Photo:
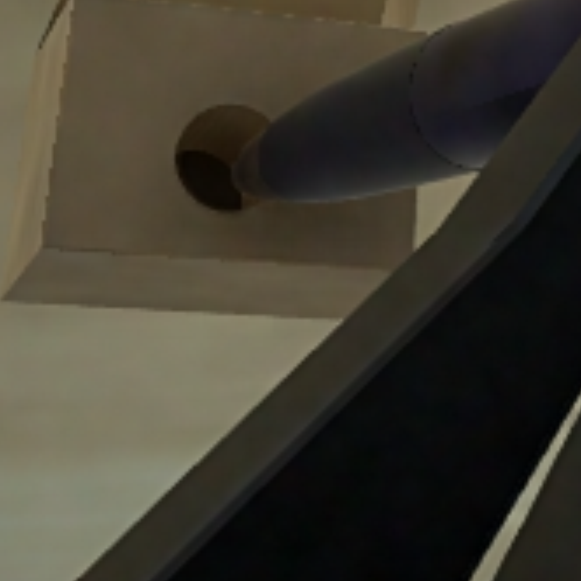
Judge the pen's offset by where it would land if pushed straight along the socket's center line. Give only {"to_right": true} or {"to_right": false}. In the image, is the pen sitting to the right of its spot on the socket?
{"to_right": true}
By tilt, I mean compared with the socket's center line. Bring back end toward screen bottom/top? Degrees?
Toward screen top, 5°
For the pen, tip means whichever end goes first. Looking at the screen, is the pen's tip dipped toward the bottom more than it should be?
No
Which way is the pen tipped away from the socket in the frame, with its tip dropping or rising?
rising
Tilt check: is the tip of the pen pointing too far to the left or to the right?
left
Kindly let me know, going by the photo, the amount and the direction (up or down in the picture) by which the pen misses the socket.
Down, 1.5 mm
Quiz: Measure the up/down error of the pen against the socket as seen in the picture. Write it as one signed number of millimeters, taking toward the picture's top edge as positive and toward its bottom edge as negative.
-1.5 mm
